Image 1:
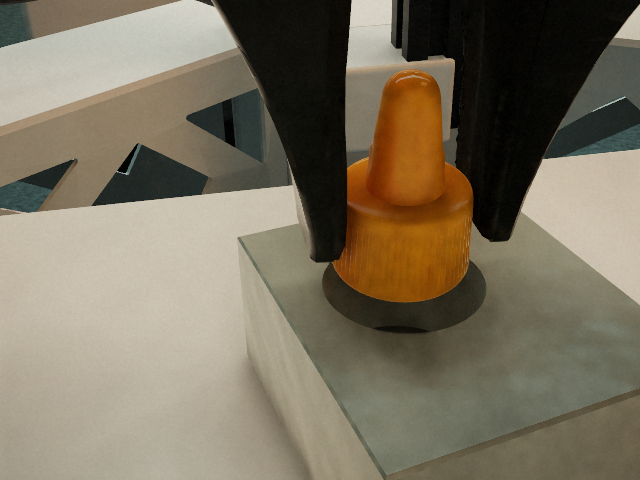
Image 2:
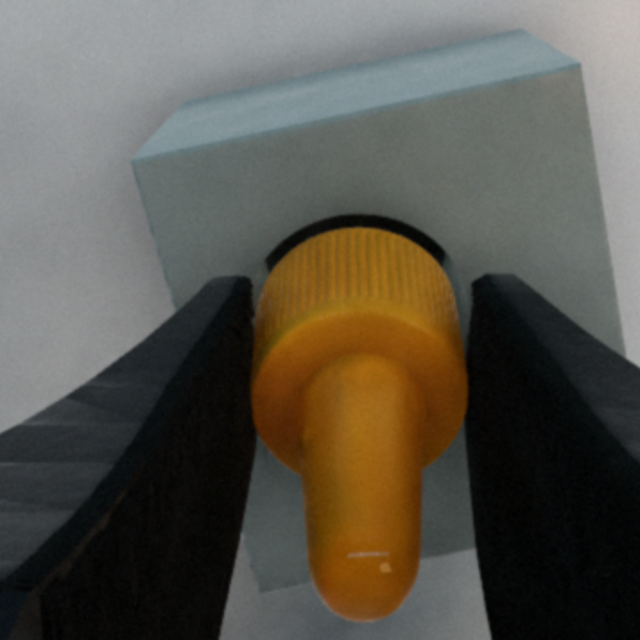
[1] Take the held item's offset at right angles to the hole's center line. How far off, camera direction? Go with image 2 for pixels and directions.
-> 3.6 mm too close to the camera.

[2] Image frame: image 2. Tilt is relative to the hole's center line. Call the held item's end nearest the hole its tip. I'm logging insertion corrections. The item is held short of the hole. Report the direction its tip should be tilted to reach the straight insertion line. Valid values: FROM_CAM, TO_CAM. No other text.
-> FROM_CAM

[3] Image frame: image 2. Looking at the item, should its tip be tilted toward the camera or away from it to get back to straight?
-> away
